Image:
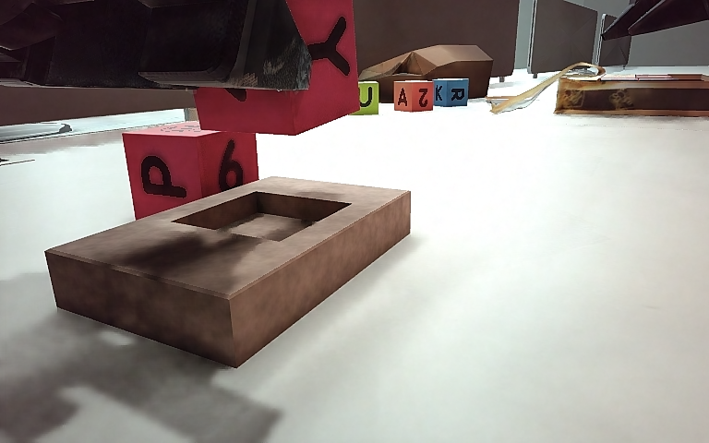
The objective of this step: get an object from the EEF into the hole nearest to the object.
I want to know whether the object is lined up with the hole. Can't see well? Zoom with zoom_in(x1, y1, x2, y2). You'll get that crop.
zoom_in(90, 0, 520, 430)
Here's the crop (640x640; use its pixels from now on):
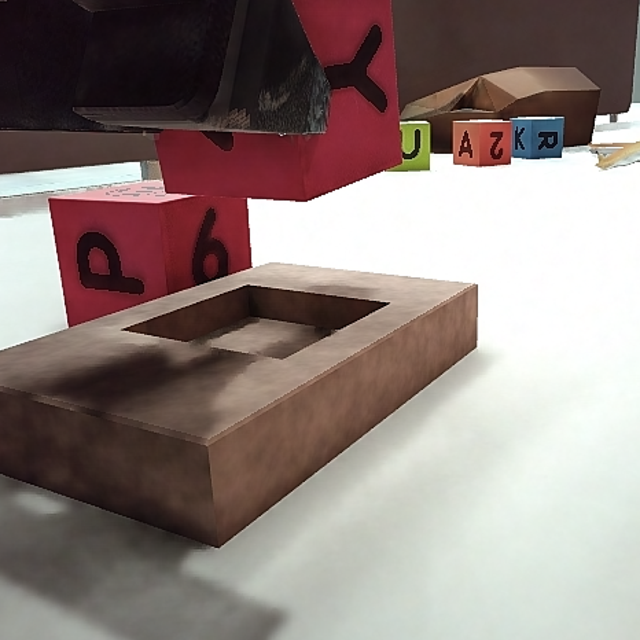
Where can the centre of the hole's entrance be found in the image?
[262, 315]
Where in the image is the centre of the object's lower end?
[287, 178]
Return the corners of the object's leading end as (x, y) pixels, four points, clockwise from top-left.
[164, 194], [274, 160], [403, 164], [306, 202]
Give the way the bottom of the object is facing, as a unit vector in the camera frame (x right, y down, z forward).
[0.08, 0.92, 0.39]
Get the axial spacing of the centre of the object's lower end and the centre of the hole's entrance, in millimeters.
37.4 mm
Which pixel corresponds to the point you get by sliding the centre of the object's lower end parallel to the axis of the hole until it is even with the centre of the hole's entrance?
[295, 299]
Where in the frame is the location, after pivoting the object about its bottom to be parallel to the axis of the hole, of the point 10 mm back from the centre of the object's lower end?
[285, 144]
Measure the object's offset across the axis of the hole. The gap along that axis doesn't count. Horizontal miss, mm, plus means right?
10.3 mm
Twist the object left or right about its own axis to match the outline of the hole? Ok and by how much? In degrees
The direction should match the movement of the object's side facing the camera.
right, 2°
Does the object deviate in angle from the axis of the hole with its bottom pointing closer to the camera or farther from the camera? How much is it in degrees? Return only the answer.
farther, 4°
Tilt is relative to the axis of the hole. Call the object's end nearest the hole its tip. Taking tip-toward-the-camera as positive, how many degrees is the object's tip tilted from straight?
-4 degrees
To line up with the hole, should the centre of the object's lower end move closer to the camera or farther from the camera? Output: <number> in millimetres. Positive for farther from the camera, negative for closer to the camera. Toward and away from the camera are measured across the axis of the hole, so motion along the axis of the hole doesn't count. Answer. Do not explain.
-15.4
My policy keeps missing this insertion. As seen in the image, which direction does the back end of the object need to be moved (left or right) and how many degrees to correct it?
Right, 4 degrees
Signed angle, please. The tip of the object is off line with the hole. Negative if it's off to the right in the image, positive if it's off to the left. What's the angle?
-4°
